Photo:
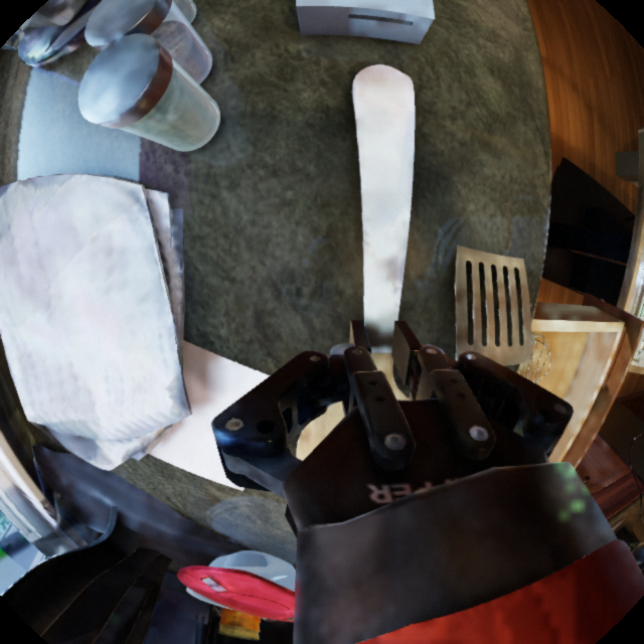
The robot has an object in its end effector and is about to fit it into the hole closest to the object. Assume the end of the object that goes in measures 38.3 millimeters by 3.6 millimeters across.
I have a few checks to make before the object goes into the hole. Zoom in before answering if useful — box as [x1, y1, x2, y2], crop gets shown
[240, 0, 550, 310]
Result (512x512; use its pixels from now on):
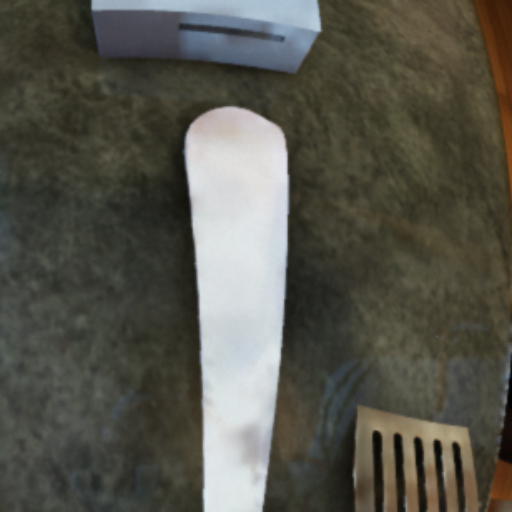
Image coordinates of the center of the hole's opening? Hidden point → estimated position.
(232, 31)
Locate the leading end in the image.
(234, 108)
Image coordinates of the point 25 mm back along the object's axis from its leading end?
(237, 158)
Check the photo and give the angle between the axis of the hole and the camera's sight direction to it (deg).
51.2
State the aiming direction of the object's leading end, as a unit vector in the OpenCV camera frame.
[0.02, -0.97, -0.23]
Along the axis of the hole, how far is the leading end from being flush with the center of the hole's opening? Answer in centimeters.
3.0 cm
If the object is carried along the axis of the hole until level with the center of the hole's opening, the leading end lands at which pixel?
(233, 52)
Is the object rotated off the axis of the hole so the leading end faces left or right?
Left
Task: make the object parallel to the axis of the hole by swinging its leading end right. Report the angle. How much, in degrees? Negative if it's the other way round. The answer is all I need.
2.1
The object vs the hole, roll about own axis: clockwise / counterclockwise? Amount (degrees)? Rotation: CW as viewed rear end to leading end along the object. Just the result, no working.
0.6° counterclockwise
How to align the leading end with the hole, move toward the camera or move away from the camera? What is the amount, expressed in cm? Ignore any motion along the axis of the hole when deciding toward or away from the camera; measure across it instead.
1.6 cm toward
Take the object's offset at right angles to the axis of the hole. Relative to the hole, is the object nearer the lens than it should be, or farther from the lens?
Farther
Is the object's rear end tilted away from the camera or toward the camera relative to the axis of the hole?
Toward
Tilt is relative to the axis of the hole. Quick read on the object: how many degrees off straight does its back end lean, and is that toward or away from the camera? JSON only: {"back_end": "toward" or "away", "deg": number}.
{"back_end": "toward", "deg": 8.0}
